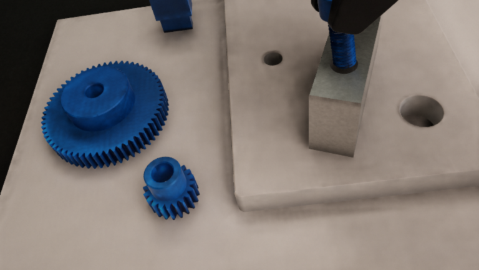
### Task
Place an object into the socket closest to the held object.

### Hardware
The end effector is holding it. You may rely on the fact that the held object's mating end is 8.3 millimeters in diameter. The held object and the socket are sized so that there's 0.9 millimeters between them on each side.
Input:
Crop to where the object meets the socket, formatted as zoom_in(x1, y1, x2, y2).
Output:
zoom_in(300, 10, 400, 110)
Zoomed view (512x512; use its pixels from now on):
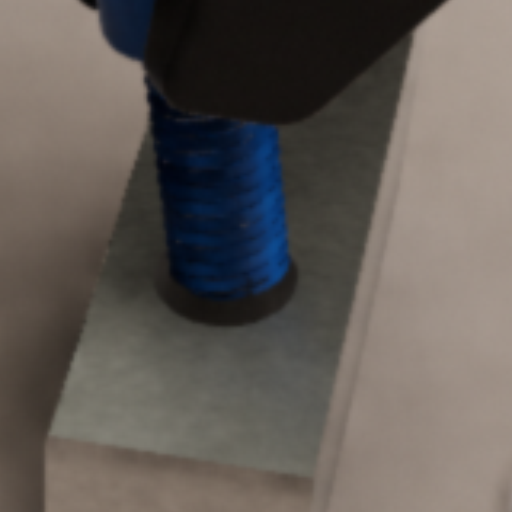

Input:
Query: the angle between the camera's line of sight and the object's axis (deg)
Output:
54 degrees

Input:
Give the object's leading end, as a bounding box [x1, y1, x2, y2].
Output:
[171, 233, 289, 303]

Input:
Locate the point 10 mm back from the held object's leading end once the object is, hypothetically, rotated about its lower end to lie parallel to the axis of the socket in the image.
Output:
(239, 159)

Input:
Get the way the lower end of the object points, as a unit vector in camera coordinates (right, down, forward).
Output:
[0.26, 0.70, 0.67]

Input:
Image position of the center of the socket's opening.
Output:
(225, 276)

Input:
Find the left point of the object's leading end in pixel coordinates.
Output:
(170, 272)

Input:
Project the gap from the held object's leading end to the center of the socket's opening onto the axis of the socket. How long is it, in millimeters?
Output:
1.4 mm

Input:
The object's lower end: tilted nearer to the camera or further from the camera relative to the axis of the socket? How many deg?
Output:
nearer, 7 degrees

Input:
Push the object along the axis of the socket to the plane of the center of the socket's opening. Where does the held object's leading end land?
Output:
(228, 282)

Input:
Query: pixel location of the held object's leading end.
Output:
(229, 267)

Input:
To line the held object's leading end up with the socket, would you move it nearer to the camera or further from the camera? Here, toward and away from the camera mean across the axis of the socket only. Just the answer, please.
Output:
further

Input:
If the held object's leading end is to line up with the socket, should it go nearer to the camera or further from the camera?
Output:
further

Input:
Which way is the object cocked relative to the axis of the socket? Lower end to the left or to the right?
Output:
right

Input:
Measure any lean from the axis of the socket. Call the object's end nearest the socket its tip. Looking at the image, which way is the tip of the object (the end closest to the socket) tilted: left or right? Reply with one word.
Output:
right

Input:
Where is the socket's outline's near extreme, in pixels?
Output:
(220, 327)

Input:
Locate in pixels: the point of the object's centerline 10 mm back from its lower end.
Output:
(215, 148)
